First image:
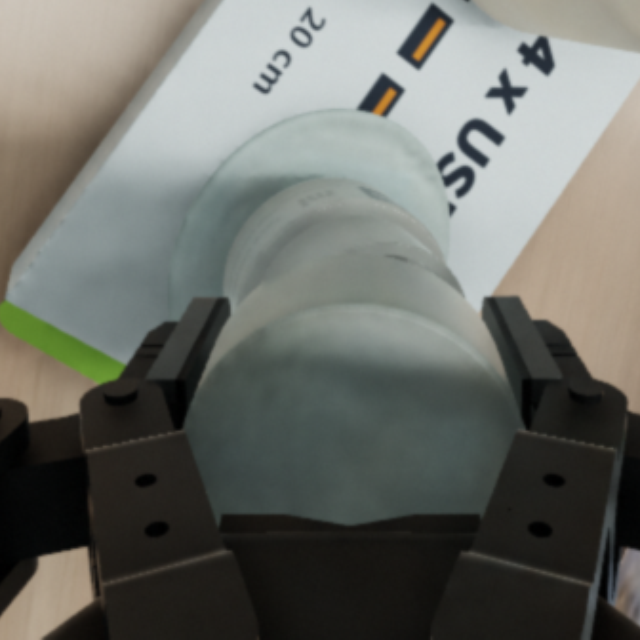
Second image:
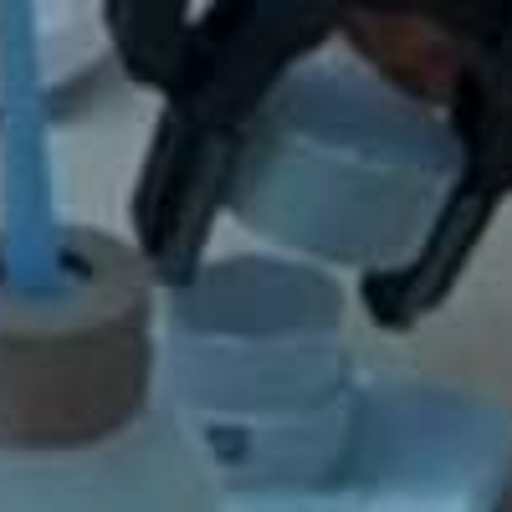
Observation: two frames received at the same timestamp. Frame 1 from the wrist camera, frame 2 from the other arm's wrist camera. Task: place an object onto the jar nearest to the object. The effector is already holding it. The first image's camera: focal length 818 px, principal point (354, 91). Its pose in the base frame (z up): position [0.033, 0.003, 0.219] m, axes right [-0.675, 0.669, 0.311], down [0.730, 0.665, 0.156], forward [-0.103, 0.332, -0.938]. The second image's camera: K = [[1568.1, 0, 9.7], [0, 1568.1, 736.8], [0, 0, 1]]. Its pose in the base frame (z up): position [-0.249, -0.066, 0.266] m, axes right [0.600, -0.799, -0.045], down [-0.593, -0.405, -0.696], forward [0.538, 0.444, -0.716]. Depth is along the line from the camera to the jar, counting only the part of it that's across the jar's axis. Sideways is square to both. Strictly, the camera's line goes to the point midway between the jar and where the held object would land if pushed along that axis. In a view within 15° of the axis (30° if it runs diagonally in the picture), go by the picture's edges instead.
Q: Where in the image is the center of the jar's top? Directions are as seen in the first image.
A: (375, 343)

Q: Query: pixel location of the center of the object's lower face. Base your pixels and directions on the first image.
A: (355, 396)

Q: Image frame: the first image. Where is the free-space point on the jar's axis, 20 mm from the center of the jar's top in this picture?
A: (411, 390)

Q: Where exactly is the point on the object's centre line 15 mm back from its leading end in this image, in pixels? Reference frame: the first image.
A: (354, 444)

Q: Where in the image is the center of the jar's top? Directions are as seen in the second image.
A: (252, 296)

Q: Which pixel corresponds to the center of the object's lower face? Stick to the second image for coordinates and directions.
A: (311, 206)

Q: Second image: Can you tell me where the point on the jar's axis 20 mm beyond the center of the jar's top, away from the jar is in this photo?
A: (257, 218)

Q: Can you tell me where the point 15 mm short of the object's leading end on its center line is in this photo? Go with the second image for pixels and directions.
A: (338, 145)

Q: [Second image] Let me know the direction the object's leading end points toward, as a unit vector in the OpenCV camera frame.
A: [-0.28, 0.68, 0.67]

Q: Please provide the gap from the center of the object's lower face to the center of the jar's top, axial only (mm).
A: 22.6

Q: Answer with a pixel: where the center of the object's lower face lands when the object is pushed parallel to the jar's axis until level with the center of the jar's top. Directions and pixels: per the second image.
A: (302, 295)

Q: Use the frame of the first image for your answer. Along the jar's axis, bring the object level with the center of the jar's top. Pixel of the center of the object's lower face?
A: (320, 340)

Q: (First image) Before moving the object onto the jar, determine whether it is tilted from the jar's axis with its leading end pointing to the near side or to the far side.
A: Far side

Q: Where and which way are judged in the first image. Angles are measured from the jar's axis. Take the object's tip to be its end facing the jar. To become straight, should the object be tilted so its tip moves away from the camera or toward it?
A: It should be tilted so its tip moves toward the camera.

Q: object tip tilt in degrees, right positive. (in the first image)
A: 15

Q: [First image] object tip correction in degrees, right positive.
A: -15

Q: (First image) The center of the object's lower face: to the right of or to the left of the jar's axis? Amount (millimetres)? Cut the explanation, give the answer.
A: 8.8 mm left

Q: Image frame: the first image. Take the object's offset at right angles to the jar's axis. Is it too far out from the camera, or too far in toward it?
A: Too far in toward the camera, 8.1 mm.
